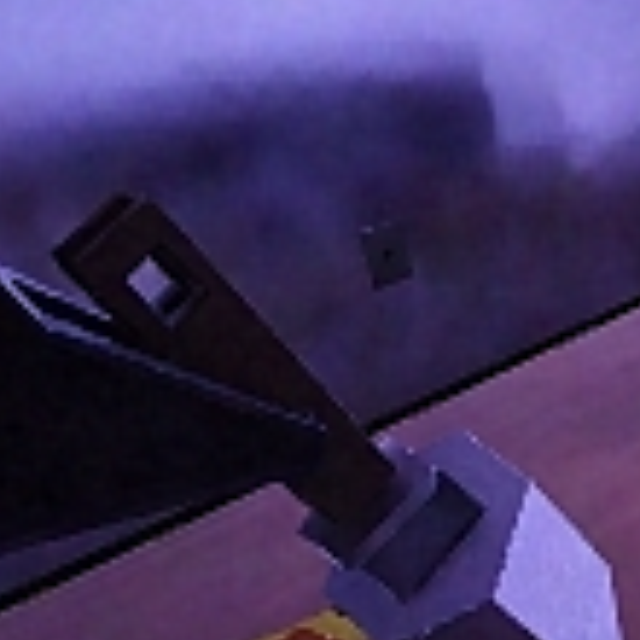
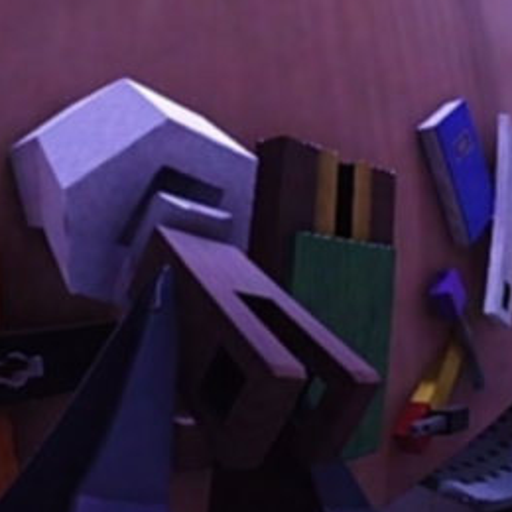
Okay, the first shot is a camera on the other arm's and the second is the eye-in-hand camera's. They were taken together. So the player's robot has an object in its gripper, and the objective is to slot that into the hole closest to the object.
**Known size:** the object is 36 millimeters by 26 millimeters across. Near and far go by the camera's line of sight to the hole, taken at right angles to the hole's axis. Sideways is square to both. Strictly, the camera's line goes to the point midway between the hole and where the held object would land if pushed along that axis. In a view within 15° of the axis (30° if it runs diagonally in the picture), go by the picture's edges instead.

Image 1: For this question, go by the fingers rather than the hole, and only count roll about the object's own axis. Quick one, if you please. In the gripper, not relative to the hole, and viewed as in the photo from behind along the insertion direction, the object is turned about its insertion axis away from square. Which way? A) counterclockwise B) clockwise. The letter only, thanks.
A
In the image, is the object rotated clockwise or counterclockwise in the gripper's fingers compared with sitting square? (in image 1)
counterclockwise
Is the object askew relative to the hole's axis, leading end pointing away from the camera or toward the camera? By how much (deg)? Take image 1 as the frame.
Toward, 11°
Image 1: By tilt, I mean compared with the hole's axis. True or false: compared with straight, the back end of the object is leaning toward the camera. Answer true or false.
false
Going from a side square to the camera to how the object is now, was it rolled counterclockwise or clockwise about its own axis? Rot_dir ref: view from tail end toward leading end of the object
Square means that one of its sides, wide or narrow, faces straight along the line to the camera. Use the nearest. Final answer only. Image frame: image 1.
Counterclockwise
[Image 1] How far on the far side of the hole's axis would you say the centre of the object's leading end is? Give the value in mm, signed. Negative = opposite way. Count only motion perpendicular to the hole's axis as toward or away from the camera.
2
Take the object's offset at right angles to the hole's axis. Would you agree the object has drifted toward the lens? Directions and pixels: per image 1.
No
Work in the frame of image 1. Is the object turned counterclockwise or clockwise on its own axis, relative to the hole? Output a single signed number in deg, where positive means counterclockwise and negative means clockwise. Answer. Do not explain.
5
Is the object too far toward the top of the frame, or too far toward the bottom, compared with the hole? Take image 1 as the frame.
Too far toward the bottom
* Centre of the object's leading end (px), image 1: (378, 517)
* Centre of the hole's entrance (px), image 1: (422, 537)
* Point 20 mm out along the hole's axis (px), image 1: (370, 492)
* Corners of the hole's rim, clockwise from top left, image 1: (438, 468), (489, 508), (404, 608), (357, 564)
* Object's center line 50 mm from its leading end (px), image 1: (221, 353)
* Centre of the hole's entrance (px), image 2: (166, 227)
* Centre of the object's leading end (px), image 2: (170, 256)
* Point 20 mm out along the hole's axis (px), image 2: (193, 262)
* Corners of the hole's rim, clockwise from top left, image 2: (160, 163), (227, 190), (170, 282), (102, 263)
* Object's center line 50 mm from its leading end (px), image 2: (239, 344)
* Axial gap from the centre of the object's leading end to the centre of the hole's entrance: 12 mm
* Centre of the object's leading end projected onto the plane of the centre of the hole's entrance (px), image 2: (154, 235)
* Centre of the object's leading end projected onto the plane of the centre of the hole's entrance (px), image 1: (410, 543)
